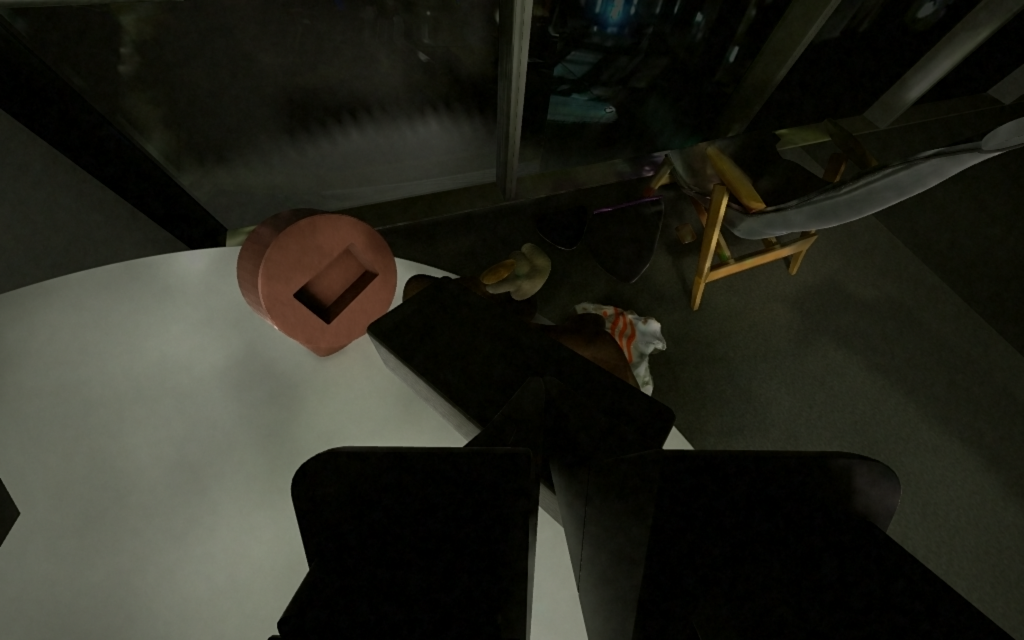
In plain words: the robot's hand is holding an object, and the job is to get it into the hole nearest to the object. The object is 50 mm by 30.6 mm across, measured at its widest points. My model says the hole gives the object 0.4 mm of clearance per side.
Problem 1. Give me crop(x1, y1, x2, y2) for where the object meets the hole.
crop(190, 180, 570, 560)
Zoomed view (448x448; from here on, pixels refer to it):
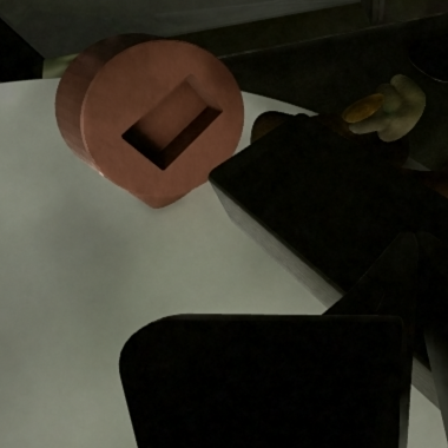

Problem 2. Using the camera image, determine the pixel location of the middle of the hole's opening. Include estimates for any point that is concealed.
(177, 122)

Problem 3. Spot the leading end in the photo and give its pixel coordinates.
(264, 163)

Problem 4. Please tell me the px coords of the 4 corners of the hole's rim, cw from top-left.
(119, 136), (191, 72), (223, 110), (163, 171)

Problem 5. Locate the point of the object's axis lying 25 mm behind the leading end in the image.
(302, 191)

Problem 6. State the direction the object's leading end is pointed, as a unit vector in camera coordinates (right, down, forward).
[-0.77, -0.47, 0.44]

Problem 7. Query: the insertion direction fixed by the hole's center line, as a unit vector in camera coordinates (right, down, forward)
[-0.82, -0.29, 0.50]

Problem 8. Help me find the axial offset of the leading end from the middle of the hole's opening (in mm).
83.8

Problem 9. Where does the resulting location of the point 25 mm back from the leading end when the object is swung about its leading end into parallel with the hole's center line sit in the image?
(304, 181)

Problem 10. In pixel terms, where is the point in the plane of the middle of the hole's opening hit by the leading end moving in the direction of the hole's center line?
(166, 121)

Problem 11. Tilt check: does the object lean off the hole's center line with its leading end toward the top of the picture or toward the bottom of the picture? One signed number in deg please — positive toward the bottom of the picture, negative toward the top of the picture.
-10

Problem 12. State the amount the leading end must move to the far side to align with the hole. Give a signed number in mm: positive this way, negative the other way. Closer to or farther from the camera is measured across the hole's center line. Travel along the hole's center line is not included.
5.8

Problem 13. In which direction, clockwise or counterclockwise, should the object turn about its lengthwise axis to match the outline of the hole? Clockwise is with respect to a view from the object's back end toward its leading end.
Counterclockwise

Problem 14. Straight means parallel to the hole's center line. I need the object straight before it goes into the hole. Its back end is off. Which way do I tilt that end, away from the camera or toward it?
Toward the camera.

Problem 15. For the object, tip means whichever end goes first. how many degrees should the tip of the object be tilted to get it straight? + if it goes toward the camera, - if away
-5°
